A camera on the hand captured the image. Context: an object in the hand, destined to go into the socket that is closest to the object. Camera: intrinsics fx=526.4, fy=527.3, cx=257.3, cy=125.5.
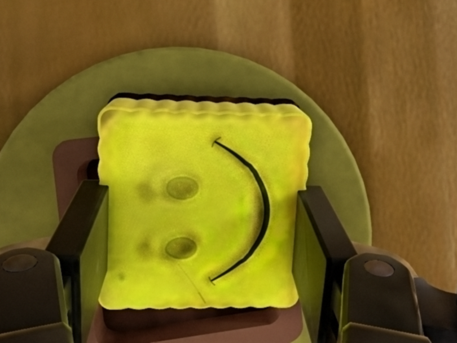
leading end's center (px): (203, 187)
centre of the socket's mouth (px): (181, 243)
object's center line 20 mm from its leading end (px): (204, 212)
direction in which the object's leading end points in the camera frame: [-0.11, -0.19, 0.97]
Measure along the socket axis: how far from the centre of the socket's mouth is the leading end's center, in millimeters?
Can't tell exactly from nearly end-on: roughly 0 to 14 mm. A side view would help.
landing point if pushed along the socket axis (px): (203, 184)
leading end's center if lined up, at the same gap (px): (180, 249)
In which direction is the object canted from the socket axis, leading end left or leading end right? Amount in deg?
left, 1°
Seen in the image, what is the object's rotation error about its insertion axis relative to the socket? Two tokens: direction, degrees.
clockwise 8
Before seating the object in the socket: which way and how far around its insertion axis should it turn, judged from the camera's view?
counterclockwise 8°
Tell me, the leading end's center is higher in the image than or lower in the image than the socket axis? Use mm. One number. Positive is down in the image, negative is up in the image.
-17.4
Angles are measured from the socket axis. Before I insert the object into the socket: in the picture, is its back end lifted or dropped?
Dropped
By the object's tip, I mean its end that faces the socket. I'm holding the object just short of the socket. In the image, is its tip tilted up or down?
Up
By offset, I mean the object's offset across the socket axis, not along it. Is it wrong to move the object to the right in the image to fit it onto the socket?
Yes
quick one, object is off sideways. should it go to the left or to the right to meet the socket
to the left
